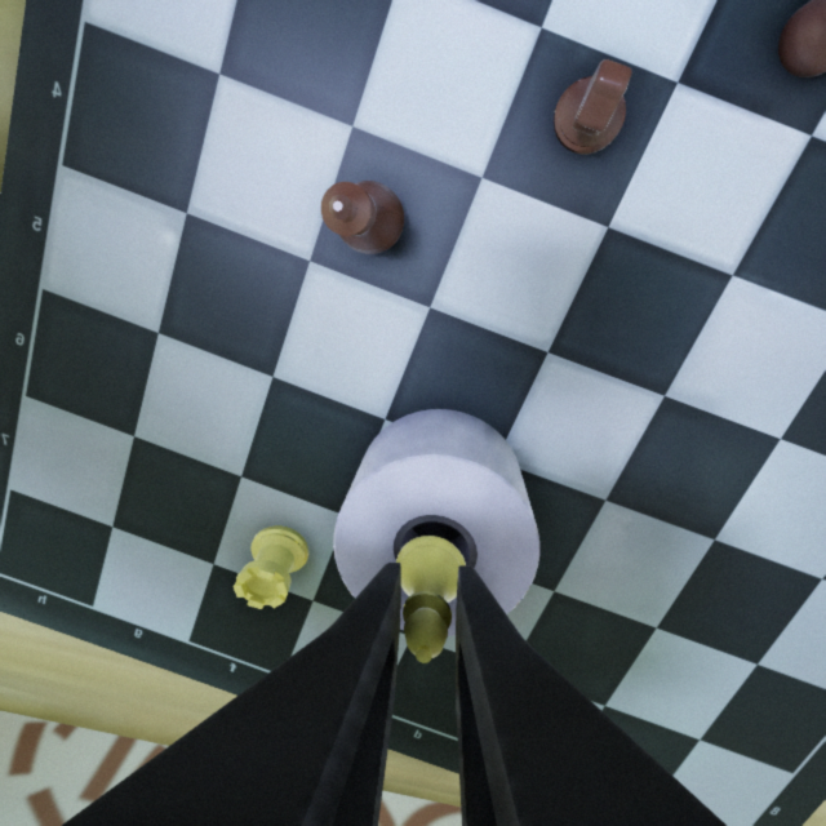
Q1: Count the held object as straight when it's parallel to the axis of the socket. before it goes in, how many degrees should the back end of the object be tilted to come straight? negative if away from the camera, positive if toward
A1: -5.8°
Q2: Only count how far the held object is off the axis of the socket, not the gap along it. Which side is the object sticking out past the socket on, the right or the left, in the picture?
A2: left
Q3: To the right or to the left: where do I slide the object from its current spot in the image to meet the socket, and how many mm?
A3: To the right, 0.7 mm
